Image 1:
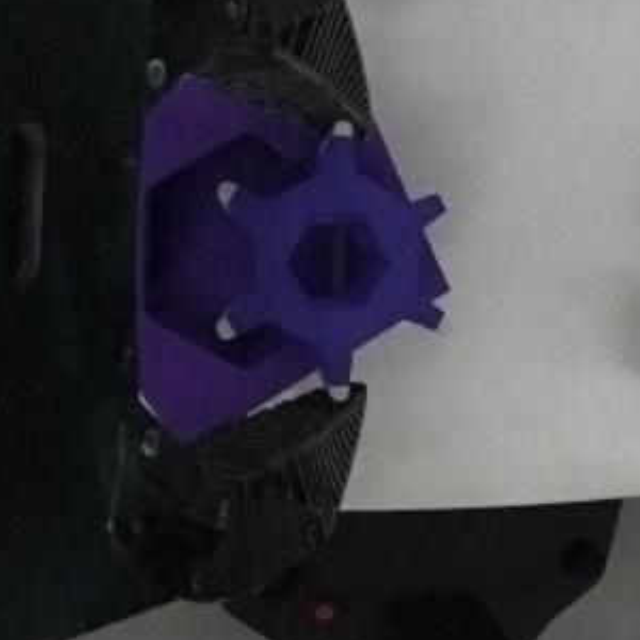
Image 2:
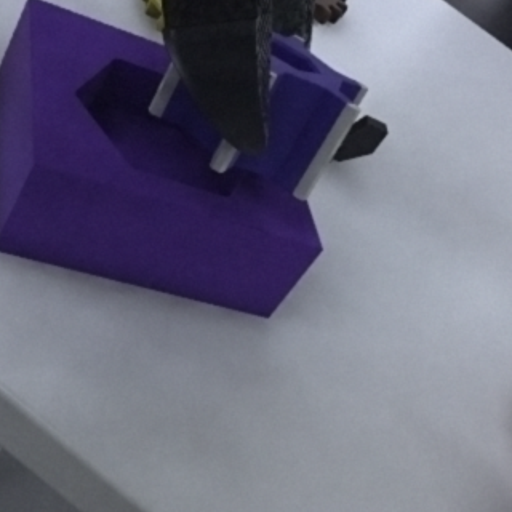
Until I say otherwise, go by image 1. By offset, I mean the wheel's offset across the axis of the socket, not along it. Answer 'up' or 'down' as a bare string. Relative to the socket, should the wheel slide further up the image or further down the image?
up

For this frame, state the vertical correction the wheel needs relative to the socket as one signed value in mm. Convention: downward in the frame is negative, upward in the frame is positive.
+4 mm

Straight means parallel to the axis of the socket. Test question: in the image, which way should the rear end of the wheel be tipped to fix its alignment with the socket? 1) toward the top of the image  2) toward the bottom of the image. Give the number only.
2

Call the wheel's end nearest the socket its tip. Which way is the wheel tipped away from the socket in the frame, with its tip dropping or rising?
dropping

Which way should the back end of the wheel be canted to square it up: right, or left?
It should be canted right.

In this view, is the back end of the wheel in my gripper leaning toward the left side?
Yes

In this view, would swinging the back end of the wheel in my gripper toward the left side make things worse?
Yes

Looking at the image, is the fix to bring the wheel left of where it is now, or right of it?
The fix is to bring it left.
